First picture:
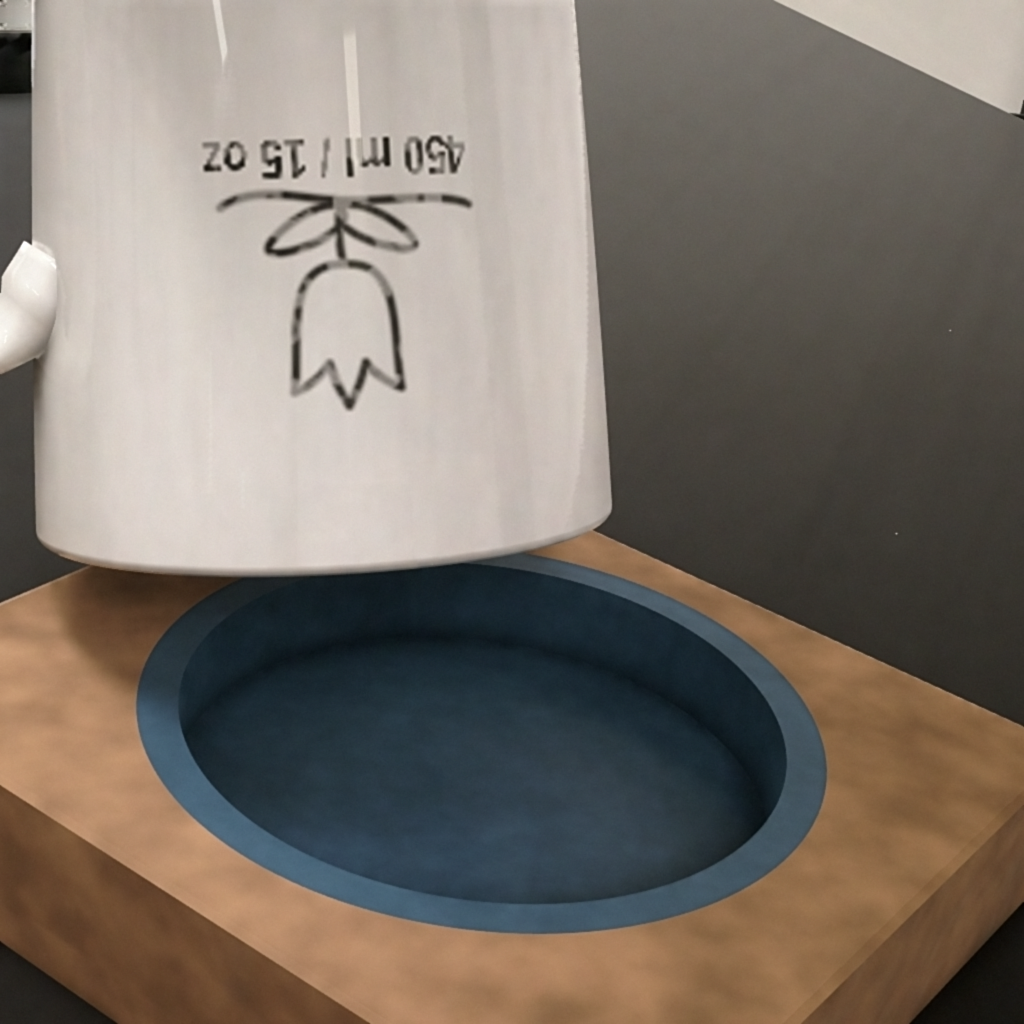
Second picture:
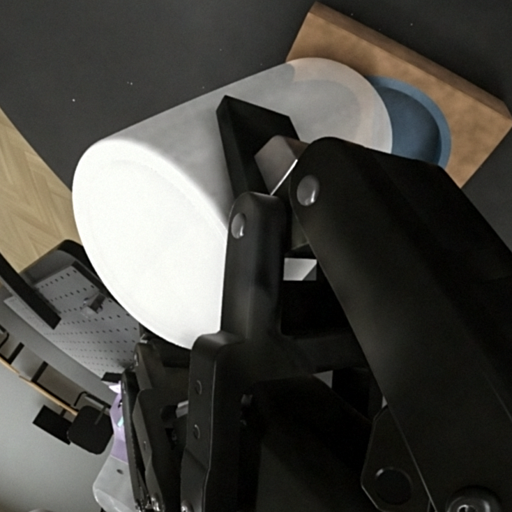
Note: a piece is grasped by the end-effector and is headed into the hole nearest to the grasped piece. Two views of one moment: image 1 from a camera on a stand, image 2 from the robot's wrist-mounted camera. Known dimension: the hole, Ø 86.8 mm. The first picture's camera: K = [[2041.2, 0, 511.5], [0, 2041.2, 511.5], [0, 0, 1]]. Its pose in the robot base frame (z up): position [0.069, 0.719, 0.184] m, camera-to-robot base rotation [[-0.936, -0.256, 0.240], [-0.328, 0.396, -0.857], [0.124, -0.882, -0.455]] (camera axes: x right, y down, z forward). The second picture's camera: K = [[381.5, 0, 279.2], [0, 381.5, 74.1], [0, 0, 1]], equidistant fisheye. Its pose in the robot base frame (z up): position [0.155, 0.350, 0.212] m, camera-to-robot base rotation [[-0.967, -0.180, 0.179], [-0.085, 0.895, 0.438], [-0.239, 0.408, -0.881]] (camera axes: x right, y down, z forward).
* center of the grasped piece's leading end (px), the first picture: (328, 522)
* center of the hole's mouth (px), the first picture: (485, 711)
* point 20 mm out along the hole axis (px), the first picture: (502, 590)
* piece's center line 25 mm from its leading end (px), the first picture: (320, 355)
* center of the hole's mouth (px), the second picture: (369, 151)
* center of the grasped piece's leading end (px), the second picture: (315, 135)
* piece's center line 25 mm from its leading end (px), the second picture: (297, 149)
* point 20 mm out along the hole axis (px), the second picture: (367, 172)
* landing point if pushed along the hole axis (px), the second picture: (319, 121)
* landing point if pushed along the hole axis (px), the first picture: (319, 607)
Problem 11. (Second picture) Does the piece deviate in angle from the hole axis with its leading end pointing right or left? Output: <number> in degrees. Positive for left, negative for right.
-13
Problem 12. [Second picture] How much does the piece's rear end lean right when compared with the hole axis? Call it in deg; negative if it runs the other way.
-13
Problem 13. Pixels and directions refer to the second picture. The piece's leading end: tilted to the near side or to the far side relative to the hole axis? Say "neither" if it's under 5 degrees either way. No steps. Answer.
far side
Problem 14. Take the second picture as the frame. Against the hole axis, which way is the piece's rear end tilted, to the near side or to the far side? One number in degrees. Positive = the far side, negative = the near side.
-14
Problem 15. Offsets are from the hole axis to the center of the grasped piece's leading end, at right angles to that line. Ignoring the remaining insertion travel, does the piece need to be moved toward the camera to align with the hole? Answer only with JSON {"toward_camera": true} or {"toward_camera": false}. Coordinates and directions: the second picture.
{"toward_camera": false}
